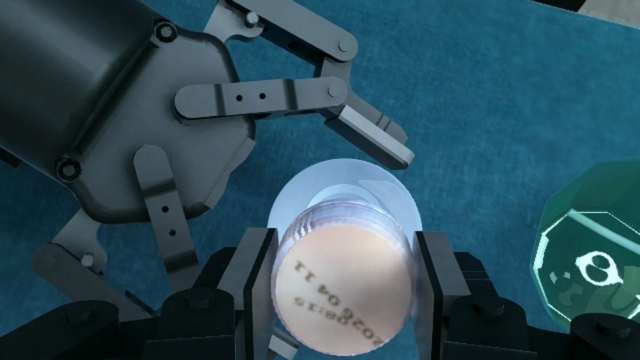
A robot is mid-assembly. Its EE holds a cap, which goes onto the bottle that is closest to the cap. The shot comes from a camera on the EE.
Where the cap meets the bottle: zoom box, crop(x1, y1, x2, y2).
crop(190, 90, 460, 360)
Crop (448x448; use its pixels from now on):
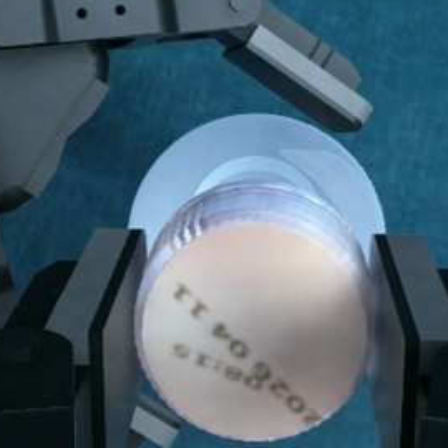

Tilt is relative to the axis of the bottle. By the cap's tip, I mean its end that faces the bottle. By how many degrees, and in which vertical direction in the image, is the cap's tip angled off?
22° up

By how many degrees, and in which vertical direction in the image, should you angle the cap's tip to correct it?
22° down

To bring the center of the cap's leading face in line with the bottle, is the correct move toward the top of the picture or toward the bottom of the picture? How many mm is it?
Up, 16 mm

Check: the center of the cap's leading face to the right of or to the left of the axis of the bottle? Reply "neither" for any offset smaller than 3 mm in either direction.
neither

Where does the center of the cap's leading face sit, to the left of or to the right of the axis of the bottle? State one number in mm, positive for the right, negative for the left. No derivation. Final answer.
-1

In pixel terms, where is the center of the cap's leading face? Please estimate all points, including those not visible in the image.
(256,289)

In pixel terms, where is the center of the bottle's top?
(256,221)

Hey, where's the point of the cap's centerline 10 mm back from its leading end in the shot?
(255,310)

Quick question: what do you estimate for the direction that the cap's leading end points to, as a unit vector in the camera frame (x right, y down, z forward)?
[0.05, -0.16, 0.99]

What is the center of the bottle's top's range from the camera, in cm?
19.7 cm

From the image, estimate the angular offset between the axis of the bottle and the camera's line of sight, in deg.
9°

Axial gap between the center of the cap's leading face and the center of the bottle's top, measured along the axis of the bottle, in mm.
Can't tell exactly when looking along the axis: about 33 to 54 mm. A look from the side would settle it.

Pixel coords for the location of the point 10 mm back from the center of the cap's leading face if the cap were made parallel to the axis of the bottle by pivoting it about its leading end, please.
(257,283)

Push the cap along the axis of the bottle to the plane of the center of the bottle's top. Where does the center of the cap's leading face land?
(253,307)
